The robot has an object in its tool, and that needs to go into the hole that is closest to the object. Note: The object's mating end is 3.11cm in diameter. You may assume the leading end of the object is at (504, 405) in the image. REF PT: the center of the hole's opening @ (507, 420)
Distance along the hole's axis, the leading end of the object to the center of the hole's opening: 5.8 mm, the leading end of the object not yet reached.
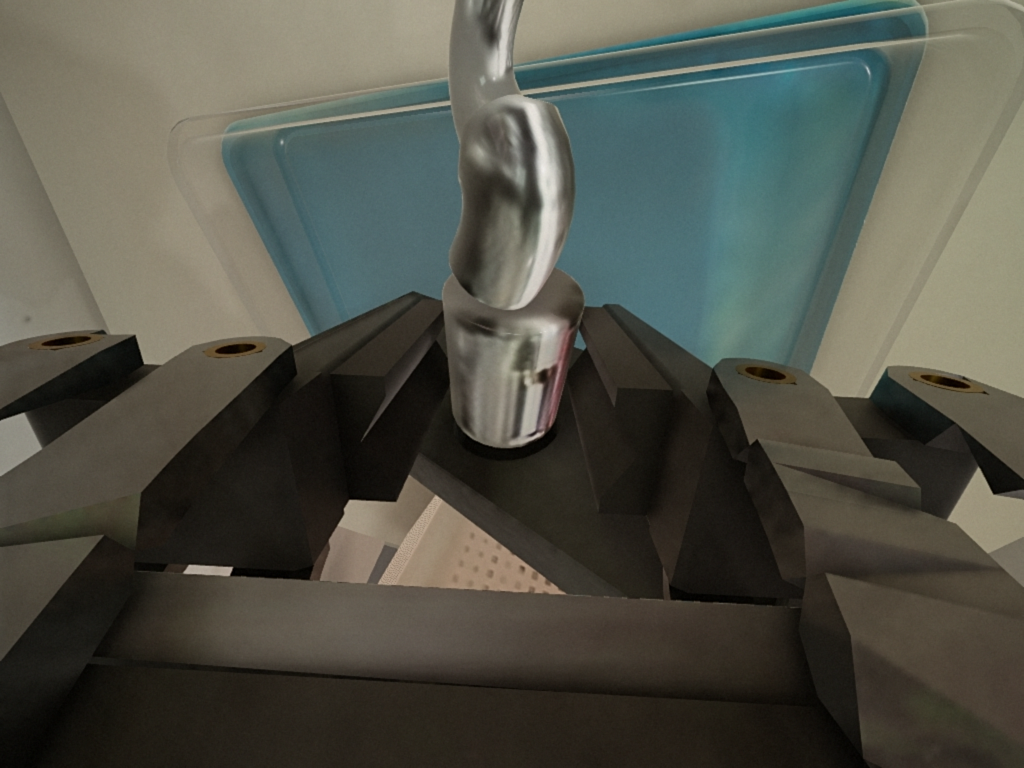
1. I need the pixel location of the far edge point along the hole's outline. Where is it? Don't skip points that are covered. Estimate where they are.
(503, 387)

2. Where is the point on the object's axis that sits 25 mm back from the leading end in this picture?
(510, 341)

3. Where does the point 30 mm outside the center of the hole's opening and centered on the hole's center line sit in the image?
(498, 335)

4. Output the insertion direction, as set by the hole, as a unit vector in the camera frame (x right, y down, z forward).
[0.07, 0.80, 0.60]

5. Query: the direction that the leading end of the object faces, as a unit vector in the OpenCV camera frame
[-0.07, 0.69, 0.72]

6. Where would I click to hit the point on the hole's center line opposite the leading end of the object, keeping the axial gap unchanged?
(505, 405)

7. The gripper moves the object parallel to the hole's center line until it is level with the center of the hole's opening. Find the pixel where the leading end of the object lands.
(506, 420)

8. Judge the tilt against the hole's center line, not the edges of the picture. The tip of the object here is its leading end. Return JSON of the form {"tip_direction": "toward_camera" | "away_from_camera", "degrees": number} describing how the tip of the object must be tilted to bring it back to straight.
{"tip_direction": "toward_camera", "degrees": 10}

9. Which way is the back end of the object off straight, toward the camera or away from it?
Toward the camera, by 10°.

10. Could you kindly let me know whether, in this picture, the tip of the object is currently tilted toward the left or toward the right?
The tip is tilted toward the left.

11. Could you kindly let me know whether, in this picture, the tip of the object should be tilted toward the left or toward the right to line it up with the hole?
The tip should be tilted toward the right.
